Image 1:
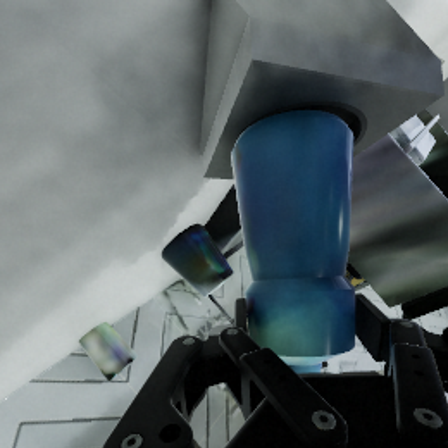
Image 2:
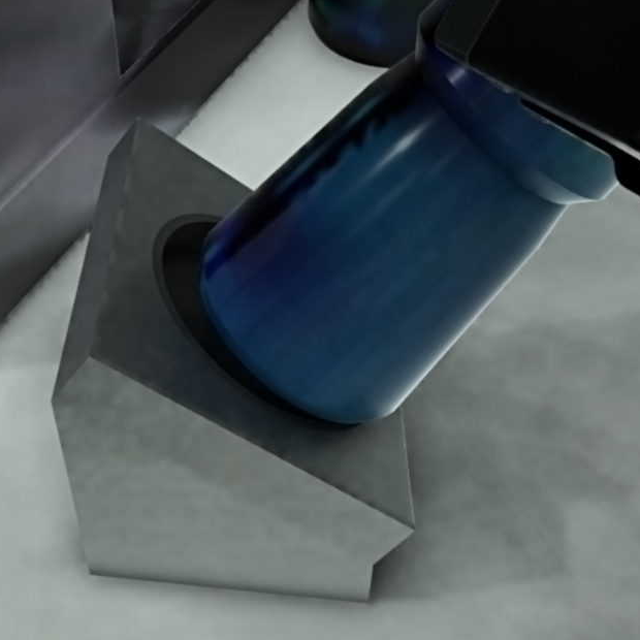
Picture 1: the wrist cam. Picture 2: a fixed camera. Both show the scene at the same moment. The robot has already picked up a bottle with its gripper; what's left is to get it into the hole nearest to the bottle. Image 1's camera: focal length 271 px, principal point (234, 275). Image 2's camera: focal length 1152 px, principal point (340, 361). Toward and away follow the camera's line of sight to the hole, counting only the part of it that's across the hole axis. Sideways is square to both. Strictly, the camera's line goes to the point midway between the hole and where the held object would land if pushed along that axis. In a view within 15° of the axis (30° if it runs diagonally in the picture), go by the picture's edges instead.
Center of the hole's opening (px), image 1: (297, 143)
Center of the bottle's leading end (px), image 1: (289, 144)
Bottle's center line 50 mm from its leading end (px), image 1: (293, 224)
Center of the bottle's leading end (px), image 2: (294, 329)
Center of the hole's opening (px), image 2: (270, 317)
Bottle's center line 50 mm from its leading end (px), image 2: (410, 211)
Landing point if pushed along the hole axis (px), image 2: (290, 334)
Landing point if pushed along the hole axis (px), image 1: (289, 141)
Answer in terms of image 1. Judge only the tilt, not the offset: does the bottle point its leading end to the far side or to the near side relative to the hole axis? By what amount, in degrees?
0°
